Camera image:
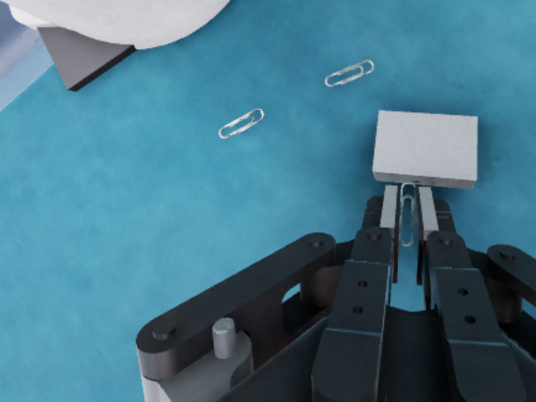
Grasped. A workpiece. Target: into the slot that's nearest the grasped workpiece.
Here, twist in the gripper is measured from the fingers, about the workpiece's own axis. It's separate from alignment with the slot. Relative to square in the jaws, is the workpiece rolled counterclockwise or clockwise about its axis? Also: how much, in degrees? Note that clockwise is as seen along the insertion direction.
Hard to tell from this view: probably between 31.0 degrees clockwise and 5.0 degrees counterclockwise. A closer look or another angle would help.
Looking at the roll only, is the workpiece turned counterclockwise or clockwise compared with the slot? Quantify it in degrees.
Hard to tell from this view: somewhere between 11.0 degrees clockwise and 25.0 degrees counterclockwise. A closer look or another angle would help.
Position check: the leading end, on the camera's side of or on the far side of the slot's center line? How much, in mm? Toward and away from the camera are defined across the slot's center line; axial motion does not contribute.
Can't tell exactly from this view: somewhere between 12.0 mm to the camera's side and 0.0 mm. I'd look again from closer, or from another side.
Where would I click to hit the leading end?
(409, 181)
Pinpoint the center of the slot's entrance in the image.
(423, 182)
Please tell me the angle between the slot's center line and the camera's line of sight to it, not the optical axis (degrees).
76.8
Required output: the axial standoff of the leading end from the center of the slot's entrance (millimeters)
1.4
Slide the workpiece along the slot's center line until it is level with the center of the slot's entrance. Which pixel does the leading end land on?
(409, 178)
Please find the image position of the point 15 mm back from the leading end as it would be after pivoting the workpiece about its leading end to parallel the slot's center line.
(406, 215)
